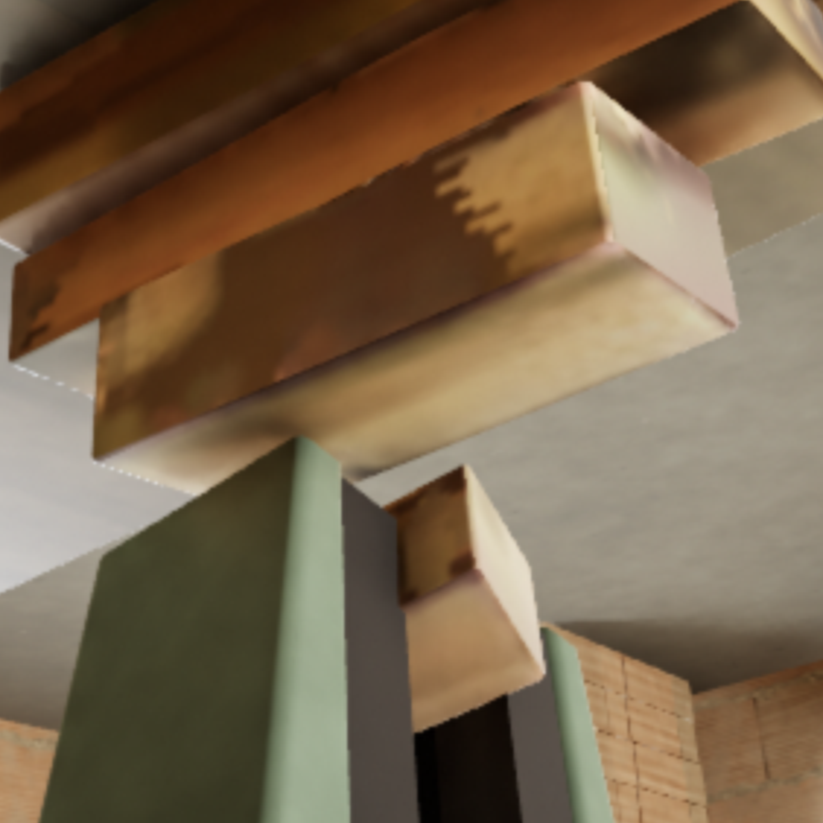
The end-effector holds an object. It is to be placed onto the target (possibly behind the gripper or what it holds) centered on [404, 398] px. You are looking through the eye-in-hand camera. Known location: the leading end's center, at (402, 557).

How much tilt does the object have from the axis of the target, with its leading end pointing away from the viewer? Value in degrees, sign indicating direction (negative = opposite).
19
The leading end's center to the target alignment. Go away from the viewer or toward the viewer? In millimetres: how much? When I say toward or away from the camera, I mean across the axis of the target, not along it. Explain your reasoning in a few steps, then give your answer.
Leading end at (402, 557), target at (404, 398)
Gap along the axis ≈ 3.9 mm
Pushed straight on, it lands at (399, 514)
Its miss has a component of 114.7 px away from the viewer
Scale that way ≈ 5.35 px/mm
Offset = 114.7 / 5.35 = 21.4 mm
So: Toward, 21.4 mm
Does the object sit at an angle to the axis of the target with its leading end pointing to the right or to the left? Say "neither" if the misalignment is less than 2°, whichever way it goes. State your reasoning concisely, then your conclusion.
Leading end at (402, 557)
10 mm back along its center line: (409, 652)
If it were straight, that would be at (408, 671)
The difference has a component of 1.9 px to the right
At about 12.36 px/mm, that's 1.9 / 12.36 = 0.2 mm
Its back end leans asin(0.2 / 10) = 1° that way, so its leading end points to the left
So: neither
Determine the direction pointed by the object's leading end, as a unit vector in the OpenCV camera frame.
[-0.12, -0.66, 0.74]
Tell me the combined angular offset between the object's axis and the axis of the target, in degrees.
19°
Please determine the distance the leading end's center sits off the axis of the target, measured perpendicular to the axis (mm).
21.4 mm
